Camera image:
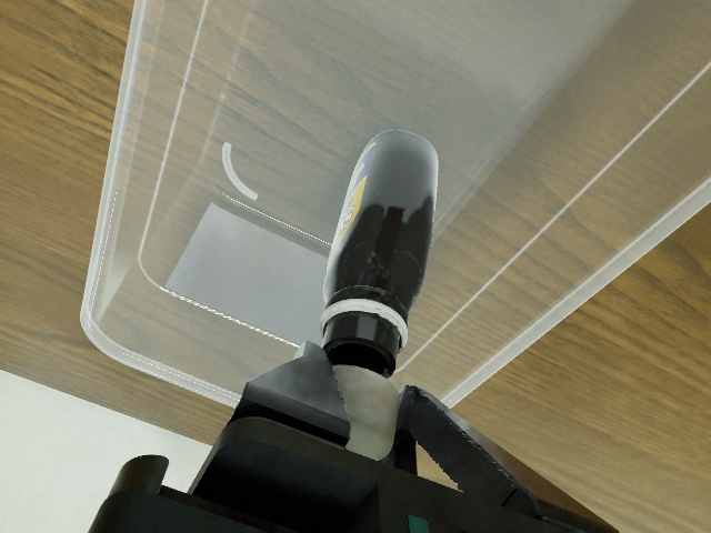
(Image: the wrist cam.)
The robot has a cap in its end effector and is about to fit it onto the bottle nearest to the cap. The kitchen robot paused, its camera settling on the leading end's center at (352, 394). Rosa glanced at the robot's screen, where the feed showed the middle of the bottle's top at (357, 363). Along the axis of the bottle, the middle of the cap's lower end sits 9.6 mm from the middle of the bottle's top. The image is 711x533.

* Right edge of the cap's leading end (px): (399, 403)
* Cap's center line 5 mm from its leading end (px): (349, 408)
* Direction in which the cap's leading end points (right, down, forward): [0.16, -0.68, 0.72]
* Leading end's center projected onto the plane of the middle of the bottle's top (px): (356, 368)
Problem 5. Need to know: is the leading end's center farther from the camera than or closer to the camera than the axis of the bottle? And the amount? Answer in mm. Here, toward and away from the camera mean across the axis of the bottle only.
Farther, 2.9 mm
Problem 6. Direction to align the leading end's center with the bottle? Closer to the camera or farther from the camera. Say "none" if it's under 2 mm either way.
Closer
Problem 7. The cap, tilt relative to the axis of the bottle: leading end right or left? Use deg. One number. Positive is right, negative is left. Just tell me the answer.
1
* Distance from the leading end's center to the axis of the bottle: 2.9 mm
